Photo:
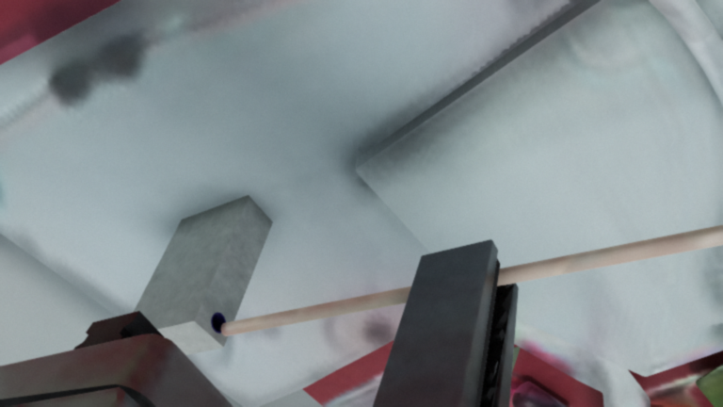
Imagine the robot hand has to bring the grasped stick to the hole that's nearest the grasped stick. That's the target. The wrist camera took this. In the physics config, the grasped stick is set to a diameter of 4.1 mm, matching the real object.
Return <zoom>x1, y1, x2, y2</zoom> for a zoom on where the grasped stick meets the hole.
<zoom>190, 270, 300, 380</zoom>
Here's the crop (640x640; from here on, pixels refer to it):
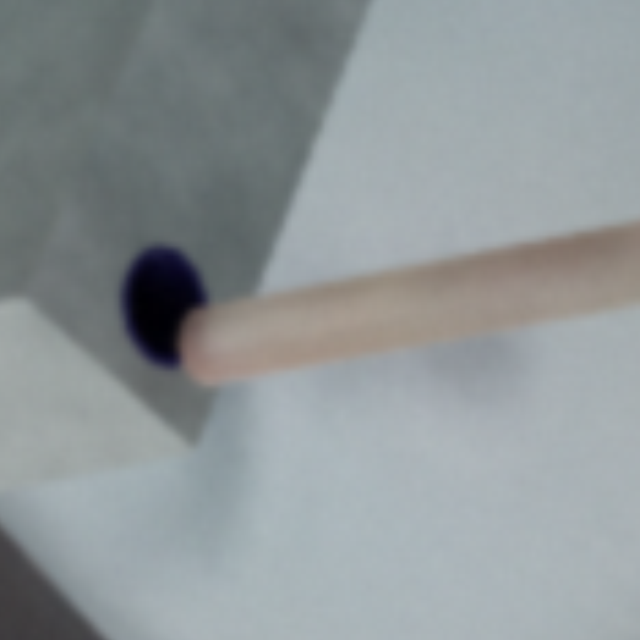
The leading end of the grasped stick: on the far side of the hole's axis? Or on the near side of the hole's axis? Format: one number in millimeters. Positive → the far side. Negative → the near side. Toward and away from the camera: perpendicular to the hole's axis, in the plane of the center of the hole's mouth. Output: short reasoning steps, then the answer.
Leading end at (200, 347), hole at (165, 306)
Gap along the axis ≈ 1.8 mm
Pushed straight in, it lands at (175, 352)
Its miss has a component of 1.8 px to the far side
Scale that way ≈ 12.91 px/mm
Offset = 1.8 / 12.91 = 0.1 mm
Answer: 0.1
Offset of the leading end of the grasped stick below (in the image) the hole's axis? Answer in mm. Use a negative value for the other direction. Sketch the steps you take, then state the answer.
Leading end at (200, 347), hole at (165, 306)
Gap along the axis ≈ 1.8 mm
Pushed straight in, it lands at (175, 352)
Its miss has a component of 46.8 px toward the bottom of the picture
Scale that way ≈ 18.57 px/mm
Offset = 46.8 / 18.57 = 2.5 mm
Answer: 2.5
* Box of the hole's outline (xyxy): [129, 256, 200, 357]
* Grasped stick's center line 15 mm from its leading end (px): (409, 307)
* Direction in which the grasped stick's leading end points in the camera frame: [-0.83, 0.23, 0.50]
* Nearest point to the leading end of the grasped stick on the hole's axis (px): (190, 301)
